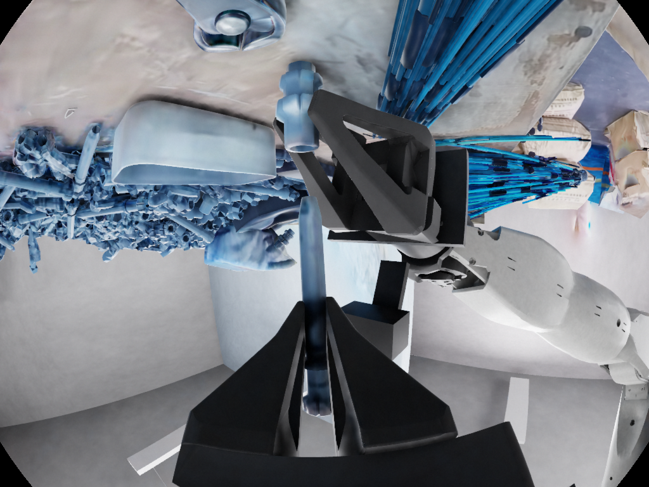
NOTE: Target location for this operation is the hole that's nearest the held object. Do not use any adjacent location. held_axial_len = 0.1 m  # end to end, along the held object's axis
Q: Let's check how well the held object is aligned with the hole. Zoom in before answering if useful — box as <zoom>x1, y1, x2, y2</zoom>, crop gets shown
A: <zoom>160, 100, 370, 310</zoom>
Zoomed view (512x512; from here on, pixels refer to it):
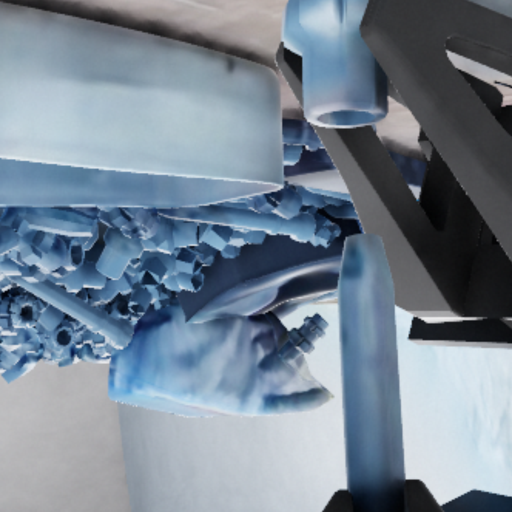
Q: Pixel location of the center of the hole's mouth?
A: (346, 117)
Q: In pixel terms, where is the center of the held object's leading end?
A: (363, 238)
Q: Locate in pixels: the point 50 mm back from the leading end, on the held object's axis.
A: (378, 511)
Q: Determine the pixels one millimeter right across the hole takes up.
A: 5.6
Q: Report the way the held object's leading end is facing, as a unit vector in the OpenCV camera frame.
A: [-0.06, -0.99, 0.09]
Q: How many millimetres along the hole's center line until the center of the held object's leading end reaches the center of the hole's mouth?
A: 21.7 mm
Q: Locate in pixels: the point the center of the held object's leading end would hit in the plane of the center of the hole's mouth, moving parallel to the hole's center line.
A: (358, 125)
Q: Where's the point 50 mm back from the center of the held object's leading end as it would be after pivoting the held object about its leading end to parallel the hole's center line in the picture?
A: (375, 499)
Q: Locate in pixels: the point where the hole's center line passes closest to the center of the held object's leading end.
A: (350, 236)
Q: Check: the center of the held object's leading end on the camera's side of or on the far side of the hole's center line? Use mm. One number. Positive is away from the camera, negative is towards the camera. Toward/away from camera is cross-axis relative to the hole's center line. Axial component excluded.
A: +6.0
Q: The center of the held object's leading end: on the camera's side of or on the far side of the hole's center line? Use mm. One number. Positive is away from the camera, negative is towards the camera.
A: +6.0
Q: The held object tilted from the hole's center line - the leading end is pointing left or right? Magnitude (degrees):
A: Left, 0.3 deg
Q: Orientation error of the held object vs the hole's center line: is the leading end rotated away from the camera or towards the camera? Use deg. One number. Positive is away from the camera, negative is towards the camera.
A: +10.9
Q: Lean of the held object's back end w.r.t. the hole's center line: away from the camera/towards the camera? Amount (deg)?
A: Towards, 10.9 deg
